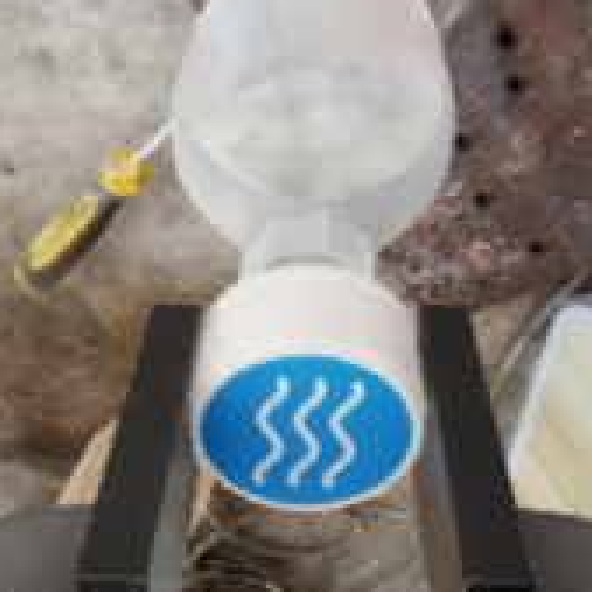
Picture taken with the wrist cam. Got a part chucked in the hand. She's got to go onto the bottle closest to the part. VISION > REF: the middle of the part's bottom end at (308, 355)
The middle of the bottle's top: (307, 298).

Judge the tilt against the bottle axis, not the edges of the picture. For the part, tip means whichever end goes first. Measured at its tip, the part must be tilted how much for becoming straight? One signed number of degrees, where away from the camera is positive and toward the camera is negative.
-6°
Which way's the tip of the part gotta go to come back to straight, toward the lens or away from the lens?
Toward
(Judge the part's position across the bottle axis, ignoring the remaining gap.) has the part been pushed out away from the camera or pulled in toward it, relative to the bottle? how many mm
pulled in toward the camera, 16.9 mm
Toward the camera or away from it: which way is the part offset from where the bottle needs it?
Toward
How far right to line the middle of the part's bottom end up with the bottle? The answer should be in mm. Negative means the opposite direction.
-0.3
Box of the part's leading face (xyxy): [196, 264, 420, 434]
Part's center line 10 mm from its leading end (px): (307, 410)
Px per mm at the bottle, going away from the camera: 3.9
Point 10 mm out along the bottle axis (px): (307, 340)
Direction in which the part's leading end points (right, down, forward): [0.00, -0.46, 0.89]
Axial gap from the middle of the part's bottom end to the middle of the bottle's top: 27.6 mm
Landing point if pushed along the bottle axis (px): (310, 228)
